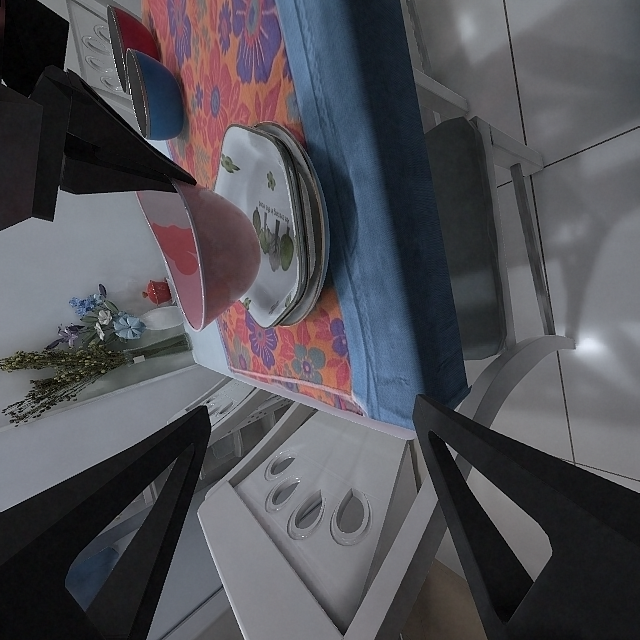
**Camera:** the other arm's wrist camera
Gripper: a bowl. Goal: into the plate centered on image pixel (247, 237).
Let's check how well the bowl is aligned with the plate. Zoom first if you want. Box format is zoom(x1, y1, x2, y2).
zoom(50, 0, 420, 370)
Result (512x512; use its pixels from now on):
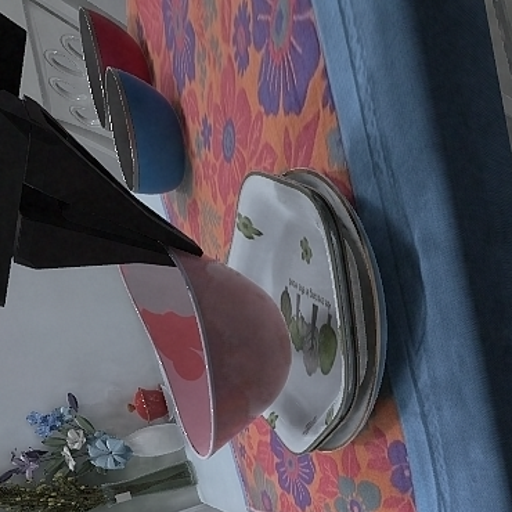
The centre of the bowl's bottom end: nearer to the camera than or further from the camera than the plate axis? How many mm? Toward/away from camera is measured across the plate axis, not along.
Hard to tell from this view: somewhere between 4 mm nearer and 7 mm further. I'd look again from closer, or from another side.
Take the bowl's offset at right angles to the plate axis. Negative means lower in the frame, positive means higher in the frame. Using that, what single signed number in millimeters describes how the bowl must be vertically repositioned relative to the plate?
+11 mm
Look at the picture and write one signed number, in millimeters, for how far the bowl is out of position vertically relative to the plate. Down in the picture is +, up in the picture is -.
+11 mm
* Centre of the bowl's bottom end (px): [270, 343]
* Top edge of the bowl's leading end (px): [263, 294]
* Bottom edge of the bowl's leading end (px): [277, 388]
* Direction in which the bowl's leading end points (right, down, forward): [0.77, -0.25, 0.59]
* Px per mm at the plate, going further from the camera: 0.5
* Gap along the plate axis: 4 mm
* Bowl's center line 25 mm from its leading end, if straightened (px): [238, 346]
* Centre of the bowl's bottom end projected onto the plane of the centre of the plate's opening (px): [275, 343]
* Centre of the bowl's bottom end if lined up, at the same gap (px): [269, 328]
